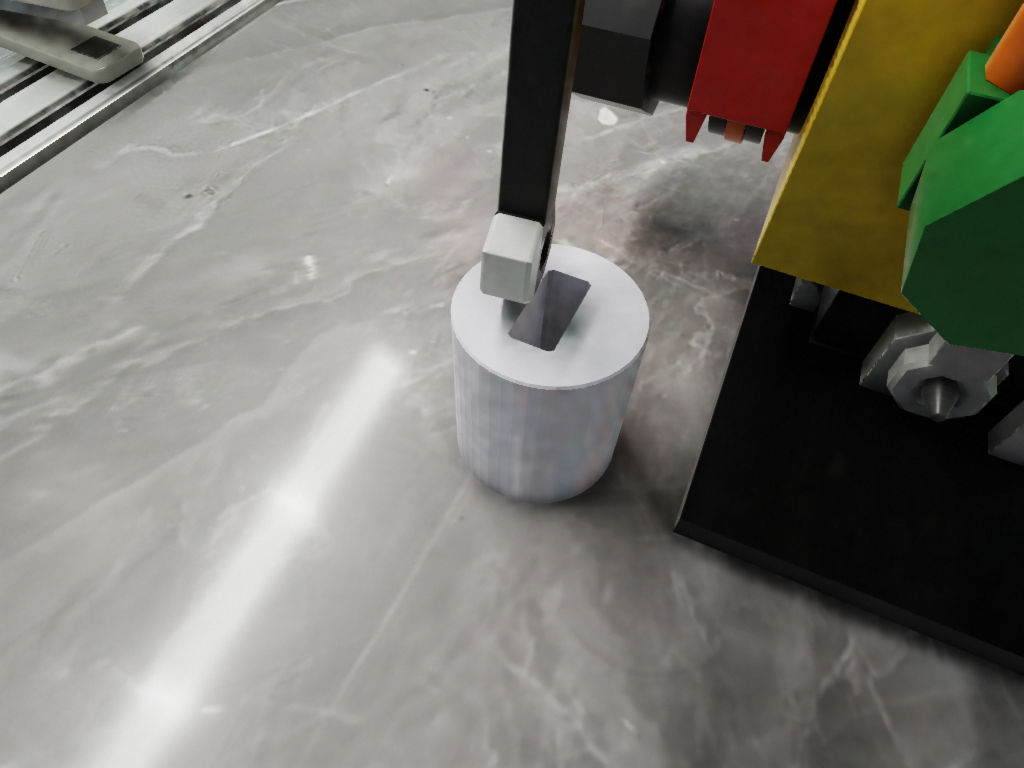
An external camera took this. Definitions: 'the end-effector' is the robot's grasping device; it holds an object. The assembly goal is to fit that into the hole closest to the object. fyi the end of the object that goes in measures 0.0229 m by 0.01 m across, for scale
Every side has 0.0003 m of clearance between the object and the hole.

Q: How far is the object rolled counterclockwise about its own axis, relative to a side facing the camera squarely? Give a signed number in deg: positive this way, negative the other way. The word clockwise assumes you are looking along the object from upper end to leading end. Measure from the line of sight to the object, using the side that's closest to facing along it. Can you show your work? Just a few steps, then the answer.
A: Across its leading end, its midline runs from (493, 278) to (537, 289)
Square to the camera, that would run from (493, 281) to (538, 286)
So it's rolled about 12° clockwise
Answer: -12
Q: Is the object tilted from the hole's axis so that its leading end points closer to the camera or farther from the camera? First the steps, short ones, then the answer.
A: Leading end at (515, 283)
50 mm back along its center line: (542, 40)
If it were straight, that would be at (529, 51)
The difference has a component of 14.5 px farther from the camera
At about 2.98 px/mm, that's 14.5 / 2.98 = 4.9 mm
Its upper end leans asin(4.9 / 50) = 6° that way, so its leading end points closer to the camera
Answer: Closer
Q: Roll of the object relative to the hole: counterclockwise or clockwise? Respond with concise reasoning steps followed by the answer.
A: Across its leading end, its midline runs from (493, 278) to (537, 289)
Matched to the hole, that would run from (495, 276) to (536, 291)
So it's rolled about 9° counterclockwise
Answer: Counterclockwise
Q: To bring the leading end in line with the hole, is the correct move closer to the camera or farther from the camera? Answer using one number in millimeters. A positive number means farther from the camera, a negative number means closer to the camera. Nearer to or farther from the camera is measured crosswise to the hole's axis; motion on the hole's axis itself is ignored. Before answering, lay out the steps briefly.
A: Leading end at (515, 283), hole at (551, 308)
Gap along the axis ≈ 4.2 mm
Pushed straight in, it lands at (515, 297)
Its miss has a component of 7.5 px farther from the camera
Scale that way ≈ 3.22 px/mm
Offset = 7.5 / 3.22 = 2.3 mm
Answer: -2.3
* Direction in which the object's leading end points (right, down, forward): [-0.08, 0.68, 0.73]
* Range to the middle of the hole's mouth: 14.5 cm
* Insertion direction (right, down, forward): [-0.04, 0.61, 0.79]
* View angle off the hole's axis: 44°
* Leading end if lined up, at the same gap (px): (552, 294)
